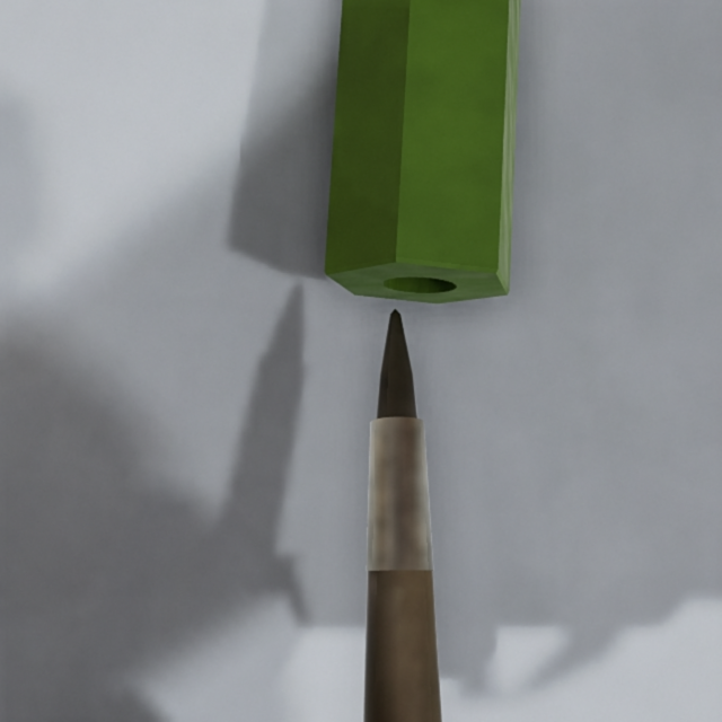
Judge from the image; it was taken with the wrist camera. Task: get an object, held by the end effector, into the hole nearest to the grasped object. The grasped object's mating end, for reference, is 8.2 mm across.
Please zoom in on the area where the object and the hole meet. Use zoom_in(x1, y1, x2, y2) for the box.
zoom_in(210, 190, 540, 520)
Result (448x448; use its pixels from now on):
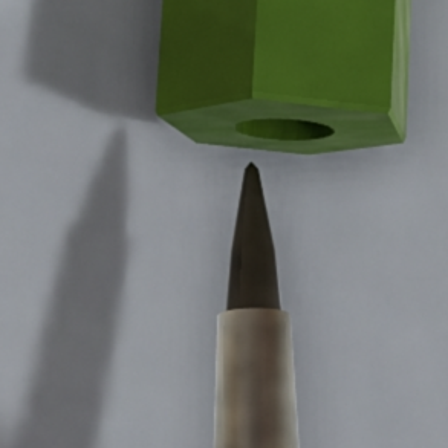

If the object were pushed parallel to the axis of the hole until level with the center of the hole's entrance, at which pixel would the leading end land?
(252, 135)

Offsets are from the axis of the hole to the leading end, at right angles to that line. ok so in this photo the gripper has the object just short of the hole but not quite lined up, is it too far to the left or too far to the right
too far to the left

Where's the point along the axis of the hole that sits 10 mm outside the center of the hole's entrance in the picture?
(278, 225)

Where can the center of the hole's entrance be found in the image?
(283, 130)

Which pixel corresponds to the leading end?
(251, 160)

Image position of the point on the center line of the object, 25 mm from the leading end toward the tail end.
(255, 395)

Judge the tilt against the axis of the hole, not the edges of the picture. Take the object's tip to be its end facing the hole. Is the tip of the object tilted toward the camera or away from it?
away

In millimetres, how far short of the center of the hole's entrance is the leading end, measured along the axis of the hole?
2.8 mm

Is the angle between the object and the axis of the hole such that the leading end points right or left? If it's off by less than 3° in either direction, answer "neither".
left

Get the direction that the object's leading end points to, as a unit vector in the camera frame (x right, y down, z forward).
[-0.01, -0.96, 0.27]

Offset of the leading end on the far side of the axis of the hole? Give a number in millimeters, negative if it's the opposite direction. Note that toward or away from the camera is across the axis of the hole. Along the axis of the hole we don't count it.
+3.5
